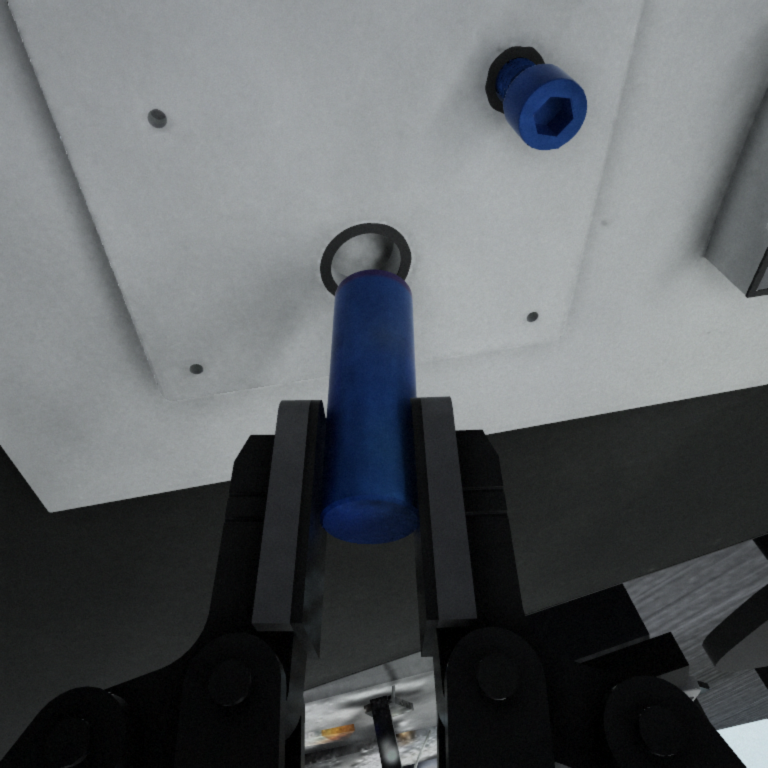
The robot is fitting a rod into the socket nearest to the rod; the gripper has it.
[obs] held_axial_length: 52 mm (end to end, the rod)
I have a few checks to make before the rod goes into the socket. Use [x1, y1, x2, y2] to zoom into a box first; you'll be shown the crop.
[130, 110, 560, 540]
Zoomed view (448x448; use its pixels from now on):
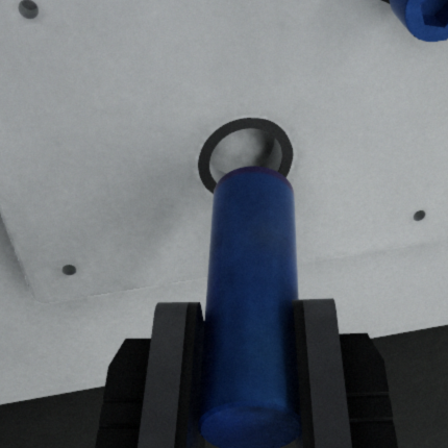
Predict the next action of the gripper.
Swing the rod's tail end 13 deg right and 3 deg to the near side, pivoting on its leading end. Move the rod 0.8 mm right and 4.6 mm to the far side. Then push it straight in.
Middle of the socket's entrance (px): (246, 162)
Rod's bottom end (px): (253, 195)
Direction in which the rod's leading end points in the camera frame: [0.00, -0.77, 0.64]
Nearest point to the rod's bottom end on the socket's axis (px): (263, 210)
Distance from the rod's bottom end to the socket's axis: 4.6 mm
